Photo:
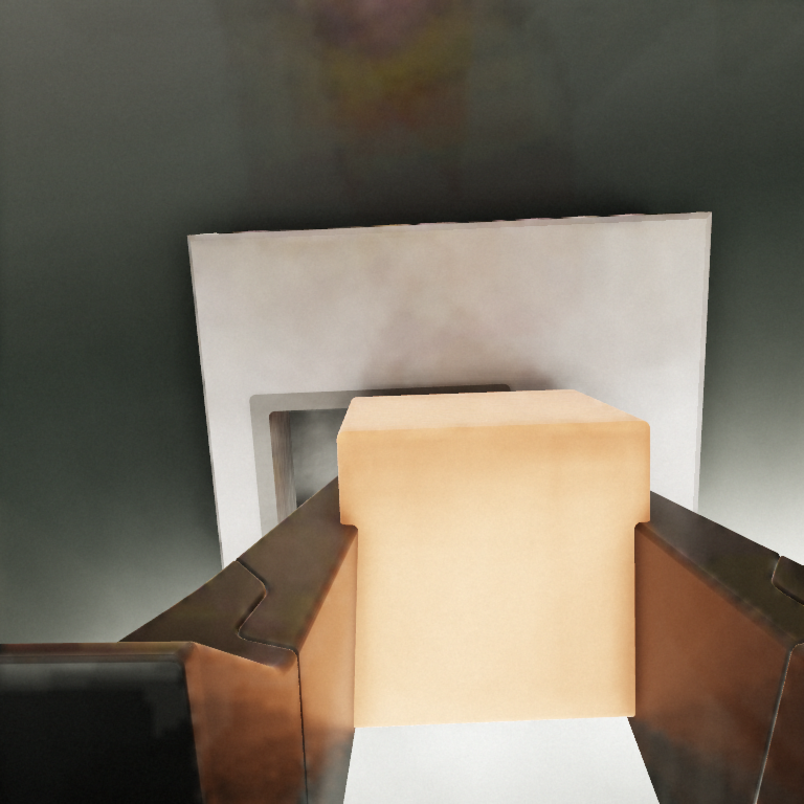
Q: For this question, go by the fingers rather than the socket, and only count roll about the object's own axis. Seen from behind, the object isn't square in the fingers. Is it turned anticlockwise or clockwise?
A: anticlockwise
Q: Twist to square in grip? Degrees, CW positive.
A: +2°
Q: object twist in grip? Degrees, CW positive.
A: -2°
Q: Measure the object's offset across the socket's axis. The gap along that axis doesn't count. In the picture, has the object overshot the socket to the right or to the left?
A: It has overshot to the right.
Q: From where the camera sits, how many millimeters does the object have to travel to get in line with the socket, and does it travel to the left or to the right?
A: 13 mm, to the left
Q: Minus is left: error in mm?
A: 13 mm
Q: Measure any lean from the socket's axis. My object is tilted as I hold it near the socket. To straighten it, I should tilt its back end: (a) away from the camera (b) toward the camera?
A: a
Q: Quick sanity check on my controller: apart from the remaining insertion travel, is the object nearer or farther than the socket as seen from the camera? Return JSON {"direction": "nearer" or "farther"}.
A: {"direction": "nearer"}
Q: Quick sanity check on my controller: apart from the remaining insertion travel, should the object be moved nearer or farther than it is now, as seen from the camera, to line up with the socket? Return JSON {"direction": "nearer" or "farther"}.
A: {"direction": "farther"}
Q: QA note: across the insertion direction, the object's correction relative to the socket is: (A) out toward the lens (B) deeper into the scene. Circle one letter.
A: B
